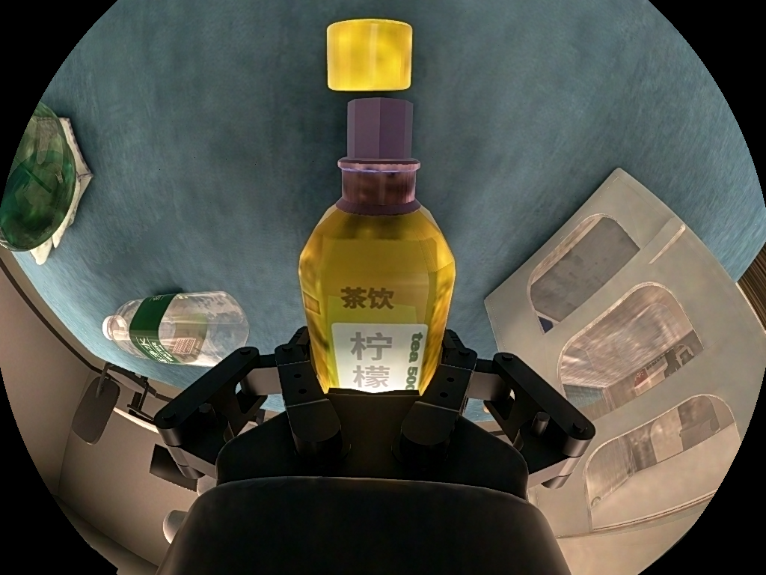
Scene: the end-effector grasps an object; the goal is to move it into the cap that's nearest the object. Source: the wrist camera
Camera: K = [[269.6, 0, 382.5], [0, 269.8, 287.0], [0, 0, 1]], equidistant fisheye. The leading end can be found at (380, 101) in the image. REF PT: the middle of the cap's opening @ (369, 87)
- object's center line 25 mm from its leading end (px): (379, 164)
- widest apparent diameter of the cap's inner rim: 71 px
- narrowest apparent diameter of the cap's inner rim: 6 px
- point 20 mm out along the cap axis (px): (369, 136)
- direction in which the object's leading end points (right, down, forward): [0.02, -0.85, -0.53]
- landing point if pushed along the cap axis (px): (380, 87)
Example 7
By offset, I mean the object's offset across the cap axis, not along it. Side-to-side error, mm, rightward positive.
4.2 mm
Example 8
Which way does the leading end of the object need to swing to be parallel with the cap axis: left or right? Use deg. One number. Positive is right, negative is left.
-1
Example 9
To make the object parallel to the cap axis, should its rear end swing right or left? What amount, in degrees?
1° right
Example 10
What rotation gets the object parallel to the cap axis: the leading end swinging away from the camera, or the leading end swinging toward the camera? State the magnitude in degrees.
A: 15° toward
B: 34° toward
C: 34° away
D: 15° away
A
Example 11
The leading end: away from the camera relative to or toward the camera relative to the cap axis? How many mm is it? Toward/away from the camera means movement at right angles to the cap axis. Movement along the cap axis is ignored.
Unclear from this view: probably between 7.0 mm toward and 12.0 mm away. A closer look or another angle would help.
